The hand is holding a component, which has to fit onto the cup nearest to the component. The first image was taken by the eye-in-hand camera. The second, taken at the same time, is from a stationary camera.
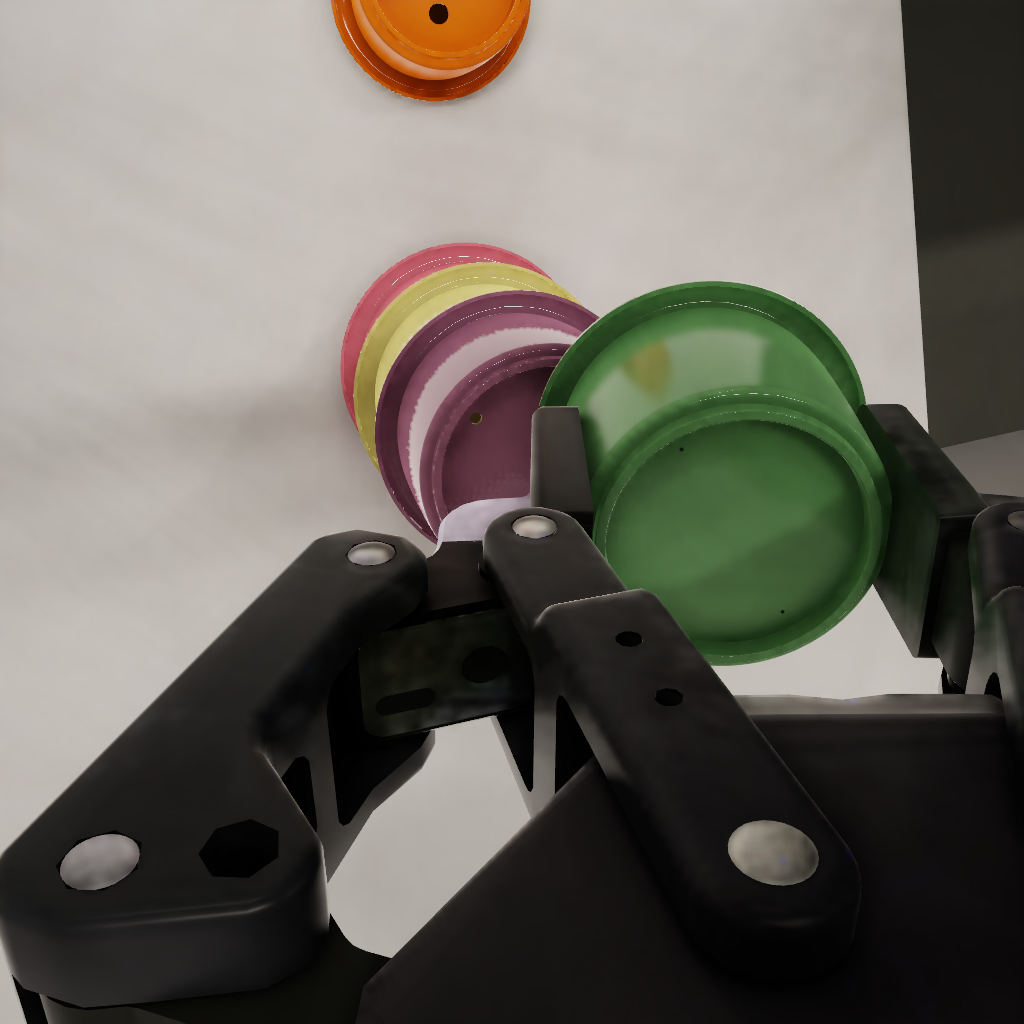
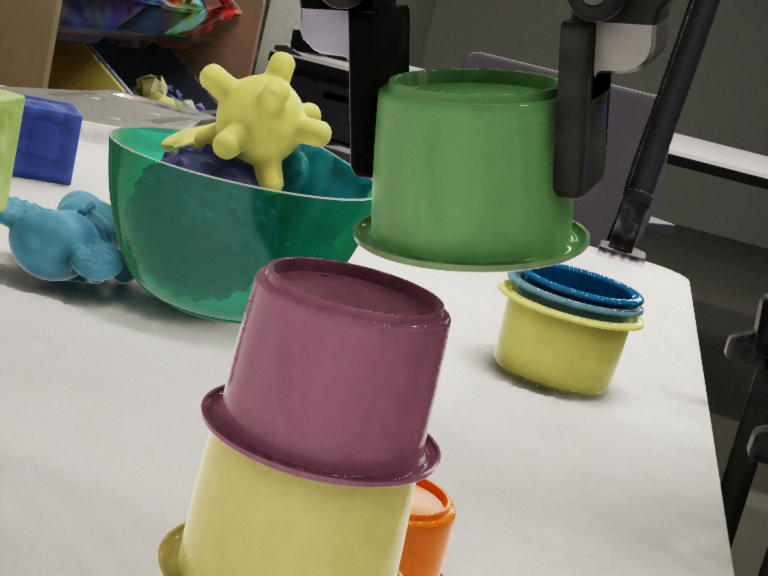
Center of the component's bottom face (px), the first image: (697, 440)
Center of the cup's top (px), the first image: (551, 476)
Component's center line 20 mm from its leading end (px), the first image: (717, 491)
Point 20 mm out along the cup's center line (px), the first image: (576, 507)
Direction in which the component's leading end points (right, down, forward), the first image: [0.00, -0.44, 0.90]
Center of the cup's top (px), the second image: (356, 284)
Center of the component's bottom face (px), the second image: (470, 239)
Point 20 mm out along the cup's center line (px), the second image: (376, 202)
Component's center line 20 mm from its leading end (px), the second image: (473, 154)
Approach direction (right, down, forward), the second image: [-0.23, 0.95, 0.23]
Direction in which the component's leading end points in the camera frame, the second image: [-0.01, 0.95, 0.32]
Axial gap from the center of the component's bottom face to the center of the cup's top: 16.6 mm
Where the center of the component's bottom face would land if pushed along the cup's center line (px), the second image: (453, 306)
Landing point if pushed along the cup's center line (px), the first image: (667, 420)
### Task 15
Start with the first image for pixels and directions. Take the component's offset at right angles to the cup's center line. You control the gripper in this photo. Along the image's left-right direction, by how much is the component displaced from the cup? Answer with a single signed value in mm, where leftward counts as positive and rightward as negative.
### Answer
-21.4 mm
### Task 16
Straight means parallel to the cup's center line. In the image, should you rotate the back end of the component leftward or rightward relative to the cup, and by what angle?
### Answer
Rightward, 10°
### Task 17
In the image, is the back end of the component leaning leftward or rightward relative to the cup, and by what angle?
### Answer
Leftward, 10°
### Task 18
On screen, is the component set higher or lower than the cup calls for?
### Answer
higher
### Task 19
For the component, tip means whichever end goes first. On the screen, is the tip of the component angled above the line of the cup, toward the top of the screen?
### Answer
Yes
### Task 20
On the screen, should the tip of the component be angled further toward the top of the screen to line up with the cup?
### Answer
No
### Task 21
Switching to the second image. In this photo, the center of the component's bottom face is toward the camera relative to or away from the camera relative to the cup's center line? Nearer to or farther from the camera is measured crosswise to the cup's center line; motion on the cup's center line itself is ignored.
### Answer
Away
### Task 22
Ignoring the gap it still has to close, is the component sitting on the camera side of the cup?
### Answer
No
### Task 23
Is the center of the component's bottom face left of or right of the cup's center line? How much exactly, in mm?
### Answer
Right, 23.3 mm
